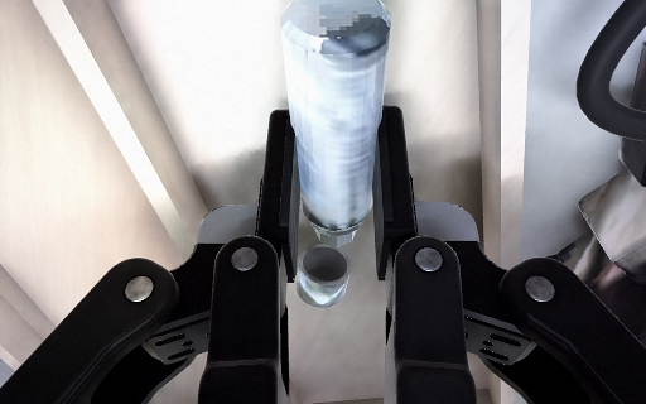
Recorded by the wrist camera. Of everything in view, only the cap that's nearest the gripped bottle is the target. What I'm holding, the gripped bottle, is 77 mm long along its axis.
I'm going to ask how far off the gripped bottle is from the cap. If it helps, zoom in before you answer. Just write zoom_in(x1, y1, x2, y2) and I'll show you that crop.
zoom_in(250, 90, 460, 300)
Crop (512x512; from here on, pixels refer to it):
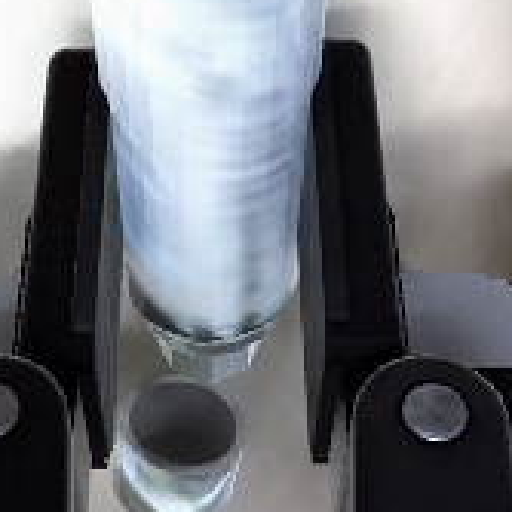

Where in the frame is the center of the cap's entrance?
(183, 423)

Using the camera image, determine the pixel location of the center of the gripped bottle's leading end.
(209, 338)

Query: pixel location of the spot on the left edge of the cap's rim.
(129, 411)

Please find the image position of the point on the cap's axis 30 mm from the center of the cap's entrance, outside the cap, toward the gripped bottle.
(216, 261)

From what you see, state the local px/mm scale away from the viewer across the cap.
5.6

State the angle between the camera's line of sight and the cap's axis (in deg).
41

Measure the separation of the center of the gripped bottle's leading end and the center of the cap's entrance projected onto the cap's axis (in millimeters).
13.4

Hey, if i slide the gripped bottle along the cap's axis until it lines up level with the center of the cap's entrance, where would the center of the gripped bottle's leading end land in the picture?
(194, 405)

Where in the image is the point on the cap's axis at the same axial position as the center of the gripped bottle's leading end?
(197, 356)

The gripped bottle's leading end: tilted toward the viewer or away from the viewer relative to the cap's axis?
Away

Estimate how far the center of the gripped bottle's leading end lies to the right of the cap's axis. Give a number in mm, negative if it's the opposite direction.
1.1

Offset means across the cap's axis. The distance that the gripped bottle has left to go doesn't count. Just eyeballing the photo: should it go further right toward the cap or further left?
It should go further left.

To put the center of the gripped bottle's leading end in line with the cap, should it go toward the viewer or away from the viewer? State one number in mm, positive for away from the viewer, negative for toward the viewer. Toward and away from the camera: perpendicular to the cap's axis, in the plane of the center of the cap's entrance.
-3.5

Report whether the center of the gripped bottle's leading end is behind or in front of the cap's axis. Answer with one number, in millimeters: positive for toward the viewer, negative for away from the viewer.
-3.5
